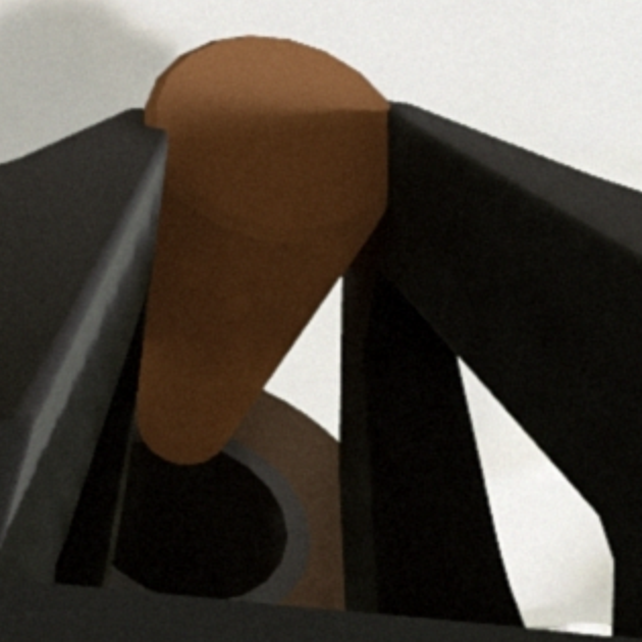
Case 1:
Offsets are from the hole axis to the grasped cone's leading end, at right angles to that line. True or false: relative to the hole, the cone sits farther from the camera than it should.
True
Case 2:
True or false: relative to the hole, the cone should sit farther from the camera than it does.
False
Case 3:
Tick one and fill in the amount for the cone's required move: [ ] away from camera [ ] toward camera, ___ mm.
Toward camera, 7.9 mm
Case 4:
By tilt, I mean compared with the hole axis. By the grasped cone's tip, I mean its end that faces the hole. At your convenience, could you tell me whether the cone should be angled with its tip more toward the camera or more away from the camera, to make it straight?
Toward
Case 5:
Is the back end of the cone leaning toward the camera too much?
Yes
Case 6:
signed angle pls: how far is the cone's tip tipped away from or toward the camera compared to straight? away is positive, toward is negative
+16°
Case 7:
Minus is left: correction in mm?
2.7 mm
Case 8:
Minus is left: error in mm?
-2.7 mm
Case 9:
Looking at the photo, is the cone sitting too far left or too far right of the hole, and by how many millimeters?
Too far left, 2.7 mm
